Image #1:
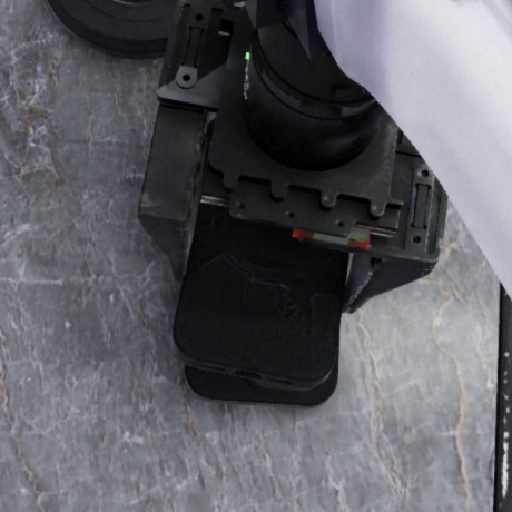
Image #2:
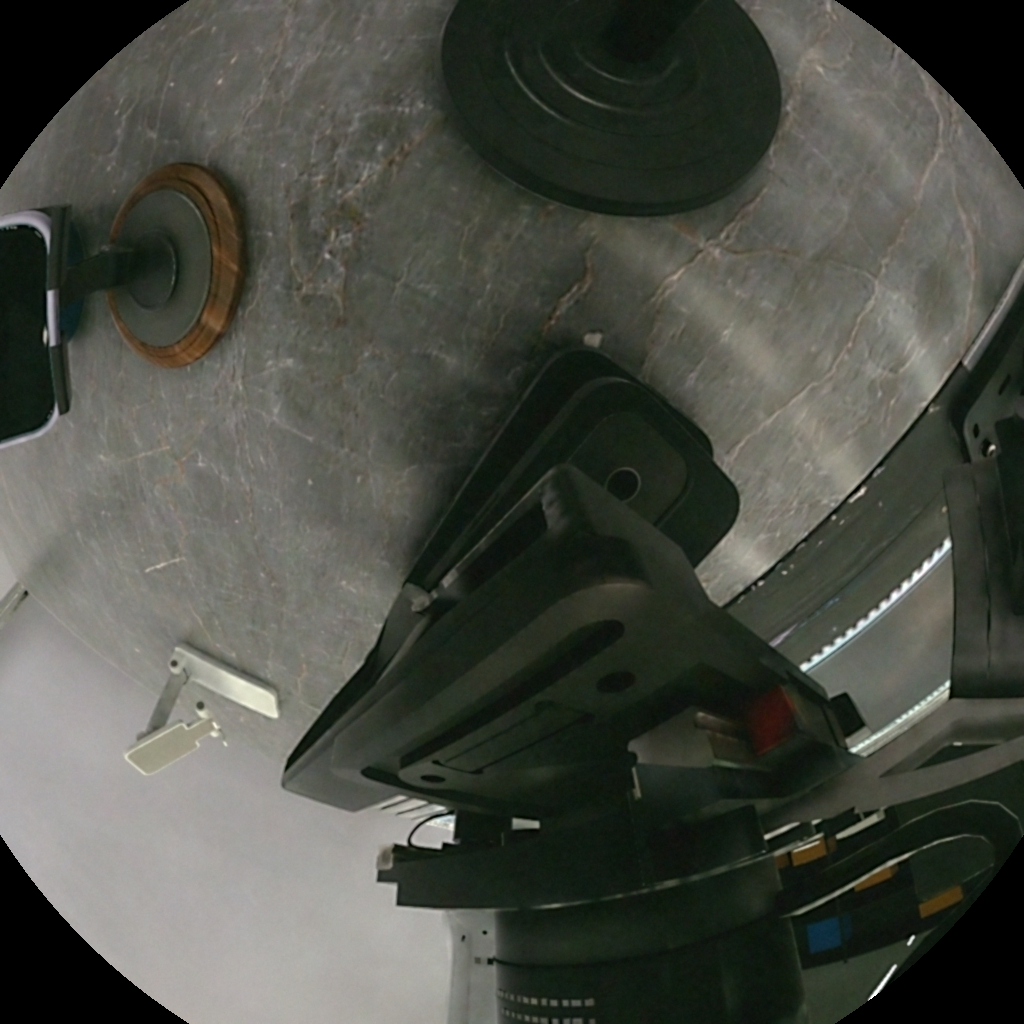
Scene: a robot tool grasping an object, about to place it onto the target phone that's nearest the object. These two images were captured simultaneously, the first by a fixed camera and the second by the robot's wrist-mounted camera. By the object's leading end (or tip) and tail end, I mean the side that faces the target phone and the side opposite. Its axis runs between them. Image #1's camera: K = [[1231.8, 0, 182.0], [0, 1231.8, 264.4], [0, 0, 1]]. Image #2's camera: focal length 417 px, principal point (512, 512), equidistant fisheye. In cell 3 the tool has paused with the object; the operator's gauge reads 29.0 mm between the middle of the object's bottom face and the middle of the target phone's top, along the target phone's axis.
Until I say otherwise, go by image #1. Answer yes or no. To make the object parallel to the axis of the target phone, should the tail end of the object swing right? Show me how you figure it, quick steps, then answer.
Leading end at (270, 237)
10 mm back along its center line: (273, 227)
If it were straight, that would be at (271, 231)
The difference has a component of 1.2 px right
At about 2.11 px/mm, that's 1.2 / 2.11 = 0.6 mm
Its tail end leans asin(0.6 / 10) = 3° that way, so its leading end points left
Final answer: No
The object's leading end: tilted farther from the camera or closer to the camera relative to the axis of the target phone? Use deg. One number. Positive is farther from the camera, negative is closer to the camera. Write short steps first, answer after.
If it were straight, the object would be seen about 18° from end-on
It's seen about 31° from end-on
Its tail end leans 31 - 18 = 13° farther from the camera, so its leading end points closer to the camera
Final answer: -13
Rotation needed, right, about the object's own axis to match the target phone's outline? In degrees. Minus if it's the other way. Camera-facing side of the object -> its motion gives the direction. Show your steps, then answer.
Across its leading end, its midline runs from (194, 222) to (347, 252)
Matched to the target phone, that would run from (193, 230) to (347, 245)
So it's rolled about 7° left
Final answer: +7
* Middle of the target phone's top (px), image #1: (268, 253)
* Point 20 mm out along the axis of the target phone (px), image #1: (270, 241)
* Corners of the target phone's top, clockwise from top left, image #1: (206, 112), (346, 121), (334, 404), (185, 393)
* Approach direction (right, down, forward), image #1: [0.02, 0.28, 0.96]
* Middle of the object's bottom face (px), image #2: (537, 593)
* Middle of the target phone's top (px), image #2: (539, 542)
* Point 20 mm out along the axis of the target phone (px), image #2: (539, 575)
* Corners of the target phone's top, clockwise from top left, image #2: (573, 340), (726, 456), (517, 656), (394, 603)
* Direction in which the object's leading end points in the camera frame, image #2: [-0.13, -0.45, 0.88]
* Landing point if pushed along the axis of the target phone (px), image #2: (538, 543)
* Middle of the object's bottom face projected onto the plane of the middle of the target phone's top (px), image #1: (268, 254)
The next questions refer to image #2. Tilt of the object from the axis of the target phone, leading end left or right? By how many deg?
Left, 11 deg
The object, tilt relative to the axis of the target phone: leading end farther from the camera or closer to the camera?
Farther
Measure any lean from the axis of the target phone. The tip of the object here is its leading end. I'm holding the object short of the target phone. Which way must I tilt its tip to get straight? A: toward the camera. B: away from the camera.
A
